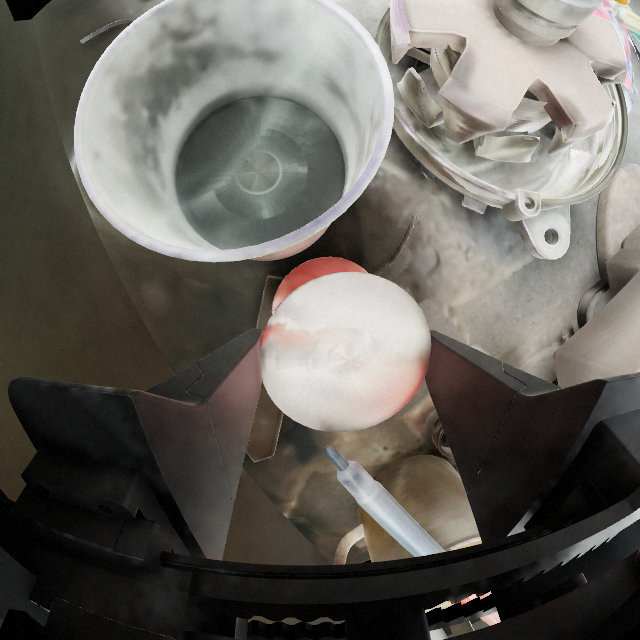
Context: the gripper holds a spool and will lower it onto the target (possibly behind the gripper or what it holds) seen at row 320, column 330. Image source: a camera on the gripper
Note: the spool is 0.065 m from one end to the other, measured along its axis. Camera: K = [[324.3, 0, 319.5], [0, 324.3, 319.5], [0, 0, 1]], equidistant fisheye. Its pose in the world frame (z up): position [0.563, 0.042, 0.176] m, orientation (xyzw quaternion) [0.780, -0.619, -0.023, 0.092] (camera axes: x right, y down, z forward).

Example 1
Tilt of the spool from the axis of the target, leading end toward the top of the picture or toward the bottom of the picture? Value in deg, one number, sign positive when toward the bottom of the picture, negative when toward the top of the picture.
-5
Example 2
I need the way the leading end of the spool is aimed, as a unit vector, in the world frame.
[0.09, 0.01, -1.00]
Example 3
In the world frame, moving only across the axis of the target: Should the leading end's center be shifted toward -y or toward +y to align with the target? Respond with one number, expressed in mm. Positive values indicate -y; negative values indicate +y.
3.8
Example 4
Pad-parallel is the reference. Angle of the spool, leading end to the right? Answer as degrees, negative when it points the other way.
-1
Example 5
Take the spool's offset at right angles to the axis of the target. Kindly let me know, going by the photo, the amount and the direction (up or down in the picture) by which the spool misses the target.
Up, 6.3 mm
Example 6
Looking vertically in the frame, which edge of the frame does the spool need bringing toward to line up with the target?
The bottom edge
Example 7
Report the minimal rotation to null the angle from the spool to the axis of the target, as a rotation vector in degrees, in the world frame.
[0, 5, 0]
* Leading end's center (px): x=327, y=311
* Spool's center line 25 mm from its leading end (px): x=332, y=325
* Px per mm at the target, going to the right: 1.9
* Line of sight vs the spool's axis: 15°
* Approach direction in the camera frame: [-0.08, -0.17, 0.98]
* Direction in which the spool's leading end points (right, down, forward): [-0.06, -0.26, 0.96]
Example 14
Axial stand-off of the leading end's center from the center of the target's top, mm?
Unclear when looking along the axis: about 6 to 24 mm. A side view would help.
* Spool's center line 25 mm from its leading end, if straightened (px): x=333, y=319
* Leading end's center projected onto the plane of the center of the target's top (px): x=326, y=309
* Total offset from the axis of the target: 6.7 mm
